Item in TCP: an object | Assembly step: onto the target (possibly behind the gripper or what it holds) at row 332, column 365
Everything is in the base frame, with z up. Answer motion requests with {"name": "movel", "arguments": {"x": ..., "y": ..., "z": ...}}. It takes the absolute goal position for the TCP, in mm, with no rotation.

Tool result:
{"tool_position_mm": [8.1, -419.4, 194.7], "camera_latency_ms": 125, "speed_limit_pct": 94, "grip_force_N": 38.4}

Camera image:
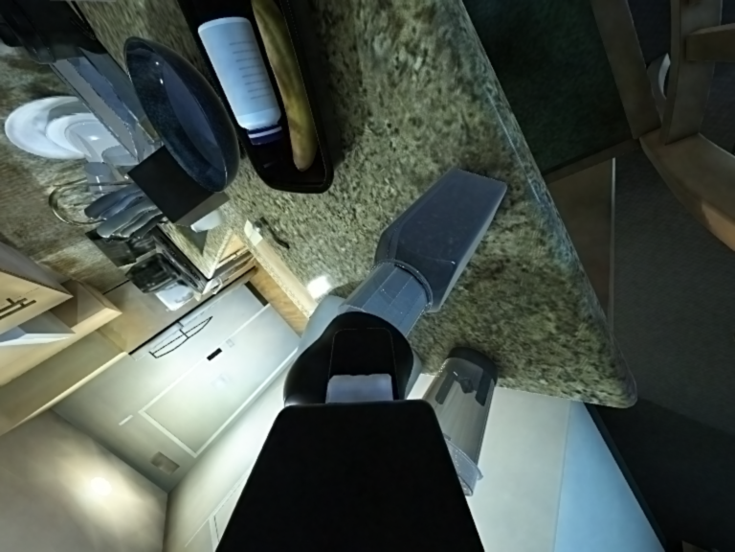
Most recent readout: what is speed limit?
94%
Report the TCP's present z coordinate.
194.7
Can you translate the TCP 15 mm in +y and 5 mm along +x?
{"name": "movel", "arguments": {"x": 13.1, "y": -404.4, "z": 194.7}}
